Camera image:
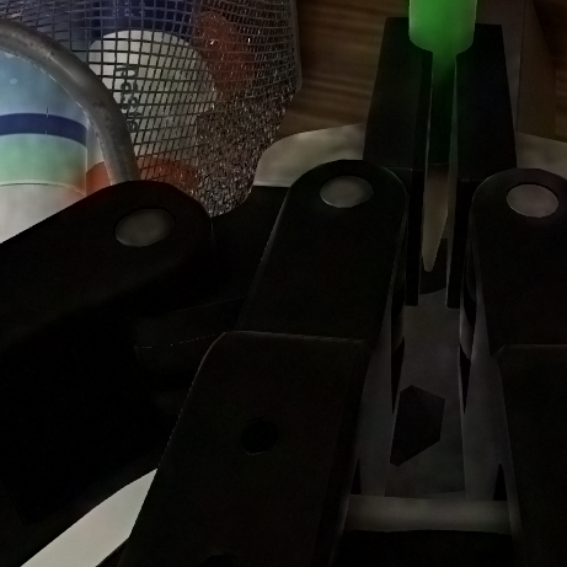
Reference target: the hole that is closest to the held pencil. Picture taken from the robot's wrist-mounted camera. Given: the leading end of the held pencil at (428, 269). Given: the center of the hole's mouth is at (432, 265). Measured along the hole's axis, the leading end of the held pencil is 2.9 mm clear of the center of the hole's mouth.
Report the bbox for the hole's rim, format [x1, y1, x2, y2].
[397, 238, 468, 294]

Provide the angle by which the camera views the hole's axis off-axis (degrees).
51°

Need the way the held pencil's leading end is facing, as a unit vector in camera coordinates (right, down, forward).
[-0.04, 0.82, 0.57]

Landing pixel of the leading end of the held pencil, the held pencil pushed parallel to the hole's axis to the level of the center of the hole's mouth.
(434, 280)

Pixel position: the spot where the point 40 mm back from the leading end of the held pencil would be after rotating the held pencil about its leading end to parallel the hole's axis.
(328, 75)

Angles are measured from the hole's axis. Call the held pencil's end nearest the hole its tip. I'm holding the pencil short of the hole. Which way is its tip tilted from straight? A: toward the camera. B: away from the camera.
B

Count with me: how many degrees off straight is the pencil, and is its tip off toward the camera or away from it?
8 degrees, away from the camera.

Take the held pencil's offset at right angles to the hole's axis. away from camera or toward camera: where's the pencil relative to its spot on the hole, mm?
toward camera, 3.9 mm

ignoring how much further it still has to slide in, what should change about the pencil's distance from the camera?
make it farther

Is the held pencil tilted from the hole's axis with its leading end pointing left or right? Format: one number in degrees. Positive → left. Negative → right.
22

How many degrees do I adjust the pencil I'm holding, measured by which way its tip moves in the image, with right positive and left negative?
22°
